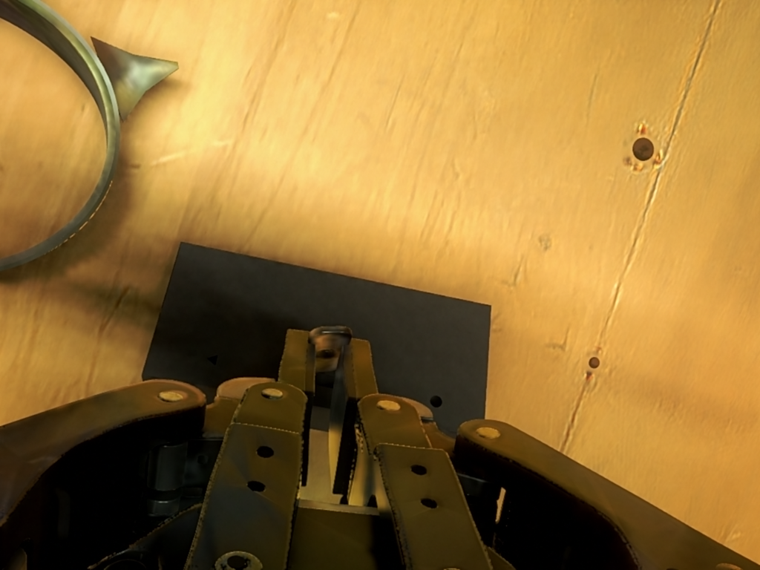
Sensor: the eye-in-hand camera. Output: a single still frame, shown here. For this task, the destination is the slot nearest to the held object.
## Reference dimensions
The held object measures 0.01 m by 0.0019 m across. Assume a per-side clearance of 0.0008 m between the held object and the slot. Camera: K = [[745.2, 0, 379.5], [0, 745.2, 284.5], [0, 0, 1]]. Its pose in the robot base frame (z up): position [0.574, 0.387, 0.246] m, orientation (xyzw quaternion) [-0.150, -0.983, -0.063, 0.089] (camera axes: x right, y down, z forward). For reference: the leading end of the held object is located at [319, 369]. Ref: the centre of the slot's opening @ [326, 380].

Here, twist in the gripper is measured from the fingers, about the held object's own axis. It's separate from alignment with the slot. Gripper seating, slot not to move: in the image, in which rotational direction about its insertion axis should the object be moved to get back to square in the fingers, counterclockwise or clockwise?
Clockwise
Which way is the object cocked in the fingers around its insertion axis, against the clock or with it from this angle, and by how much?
Against the clock, 10°
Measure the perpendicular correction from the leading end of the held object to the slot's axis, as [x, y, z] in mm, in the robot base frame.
[-2.2, 1.6, 0.4]
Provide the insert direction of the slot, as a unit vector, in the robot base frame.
[0.18, 0.50, -0.85]
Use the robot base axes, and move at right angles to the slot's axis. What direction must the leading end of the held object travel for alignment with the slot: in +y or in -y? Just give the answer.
+y
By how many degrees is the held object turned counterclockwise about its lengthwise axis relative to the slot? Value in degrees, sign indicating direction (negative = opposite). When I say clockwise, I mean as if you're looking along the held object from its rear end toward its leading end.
+13
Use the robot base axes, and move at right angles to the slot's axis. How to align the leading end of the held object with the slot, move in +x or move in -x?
-x
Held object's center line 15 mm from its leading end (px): [327, 347]
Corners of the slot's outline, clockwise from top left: [306, 370], [348, 378], [347, 390], [304, 382]
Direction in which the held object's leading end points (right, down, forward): [-0.19, 0.45, 0.87]
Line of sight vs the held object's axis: 21°
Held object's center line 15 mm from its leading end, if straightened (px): [327, 347]
